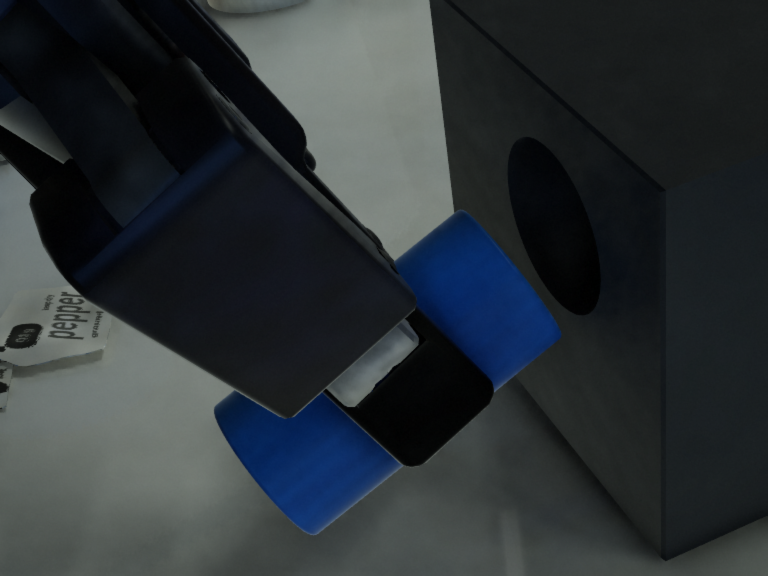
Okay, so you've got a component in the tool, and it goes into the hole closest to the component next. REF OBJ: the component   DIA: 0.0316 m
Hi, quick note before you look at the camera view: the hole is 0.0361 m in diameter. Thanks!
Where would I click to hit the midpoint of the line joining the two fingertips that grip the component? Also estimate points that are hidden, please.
(419, 380)
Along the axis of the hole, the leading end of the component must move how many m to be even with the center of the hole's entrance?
0.0097 m
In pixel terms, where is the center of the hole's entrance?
(551, 227)
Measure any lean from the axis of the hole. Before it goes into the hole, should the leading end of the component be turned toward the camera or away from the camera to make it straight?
away
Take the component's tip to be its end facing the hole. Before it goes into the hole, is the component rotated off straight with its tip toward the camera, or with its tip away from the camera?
It's rotated with its tip toward the camera.
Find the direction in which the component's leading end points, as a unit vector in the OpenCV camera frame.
[0.78, -0.63, 0.00]
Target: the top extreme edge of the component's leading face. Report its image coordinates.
(460, 206)
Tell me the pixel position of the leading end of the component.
(512, 271)
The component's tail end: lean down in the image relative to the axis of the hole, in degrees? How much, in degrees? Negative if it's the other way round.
+18
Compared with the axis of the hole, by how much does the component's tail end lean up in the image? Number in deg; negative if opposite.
-18
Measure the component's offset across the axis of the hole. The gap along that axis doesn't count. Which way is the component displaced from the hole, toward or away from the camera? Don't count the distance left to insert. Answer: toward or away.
away
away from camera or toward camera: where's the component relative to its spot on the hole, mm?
away from camera, 2.4 mm
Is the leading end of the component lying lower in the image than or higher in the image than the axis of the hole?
lower
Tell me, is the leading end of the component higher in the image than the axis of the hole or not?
no
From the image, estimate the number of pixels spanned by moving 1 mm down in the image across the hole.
5.3
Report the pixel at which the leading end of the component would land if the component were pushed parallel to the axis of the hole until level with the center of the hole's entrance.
(557, 254)
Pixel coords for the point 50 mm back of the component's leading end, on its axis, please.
(305, 436)
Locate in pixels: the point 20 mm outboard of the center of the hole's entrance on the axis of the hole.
(457, 262)
